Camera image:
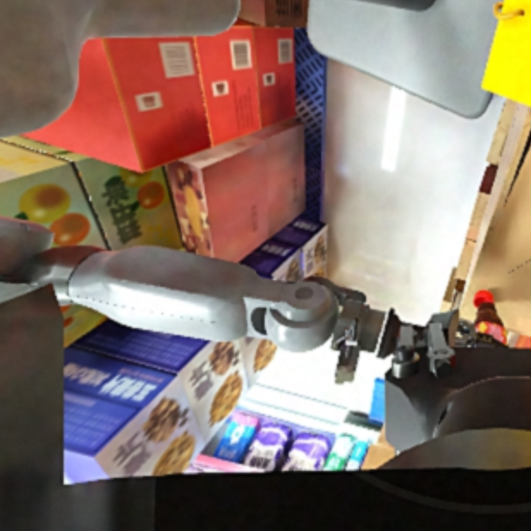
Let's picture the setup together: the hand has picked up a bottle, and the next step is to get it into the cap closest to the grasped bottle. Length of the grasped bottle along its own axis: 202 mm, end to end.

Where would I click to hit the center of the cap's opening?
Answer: [483, 303]
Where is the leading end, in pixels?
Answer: [486, 307]
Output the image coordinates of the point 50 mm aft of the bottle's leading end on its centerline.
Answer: [487, 328]
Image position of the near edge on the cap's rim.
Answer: [484, 296]
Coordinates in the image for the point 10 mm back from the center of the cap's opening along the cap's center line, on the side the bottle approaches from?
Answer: [482, 306]
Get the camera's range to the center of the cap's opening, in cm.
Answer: 65.4 cm
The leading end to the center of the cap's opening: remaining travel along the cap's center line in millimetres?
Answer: Can't tell exactly at this size: roughly 0 to 39 mm. A closer look would settle it.
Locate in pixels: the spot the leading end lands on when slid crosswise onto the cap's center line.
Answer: [482, 306]
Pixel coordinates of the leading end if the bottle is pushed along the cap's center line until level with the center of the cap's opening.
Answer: [487, 304]
